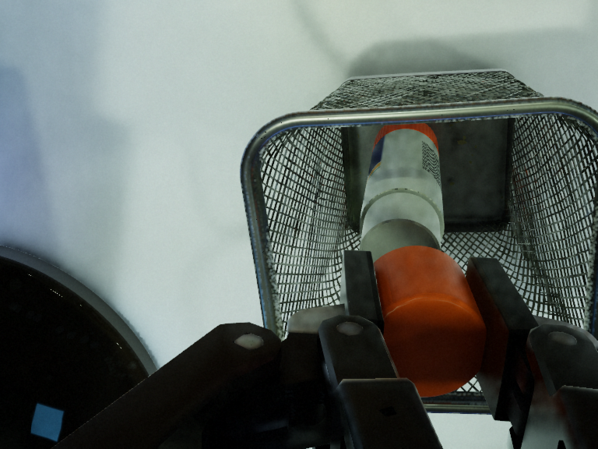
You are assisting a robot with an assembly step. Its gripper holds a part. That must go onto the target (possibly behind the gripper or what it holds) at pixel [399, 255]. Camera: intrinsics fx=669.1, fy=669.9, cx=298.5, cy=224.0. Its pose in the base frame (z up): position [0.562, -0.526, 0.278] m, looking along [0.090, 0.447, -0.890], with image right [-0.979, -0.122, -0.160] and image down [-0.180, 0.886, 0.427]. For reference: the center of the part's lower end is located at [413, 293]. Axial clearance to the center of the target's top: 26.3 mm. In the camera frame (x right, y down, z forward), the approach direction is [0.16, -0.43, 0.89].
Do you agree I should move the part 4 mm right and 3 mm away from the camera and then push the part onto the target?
No. That move goes the wrong way. Tilt the part's tail end 8° left and 2° away from the camera, pivoting on its leading end. Shift the part 4 mm left and 3 mm away from the camera. Then push it straight on.
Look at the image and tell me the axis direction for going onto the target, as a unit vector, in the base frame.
[0.00, 0.00, -1.00]
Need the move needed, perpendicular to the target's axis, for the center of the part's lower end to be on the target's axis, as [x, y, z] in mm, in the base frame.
[3.5, 3.7, 0.0]
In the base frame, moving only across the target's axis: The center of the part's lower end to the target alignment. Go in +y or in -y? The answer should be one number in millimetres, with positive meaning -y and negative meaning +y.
-4
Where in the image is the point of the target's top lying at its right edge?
[441, 257]
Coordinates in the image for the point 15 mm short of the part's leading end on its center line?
[421, 325]
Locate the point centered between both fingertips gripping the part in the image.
[414, 290]
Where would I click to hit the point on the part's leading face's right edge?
[467, 293]
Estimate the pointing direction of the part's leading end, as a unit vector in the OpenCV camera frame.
[0.03, -0.39, 0.92]
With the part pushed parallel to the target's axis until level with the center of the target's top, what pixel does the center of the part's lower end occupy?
[413, 246]
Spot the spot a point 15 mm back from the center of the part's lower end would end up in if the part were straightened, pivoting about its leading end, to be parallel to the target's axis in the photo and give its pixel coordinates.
[412, 327]
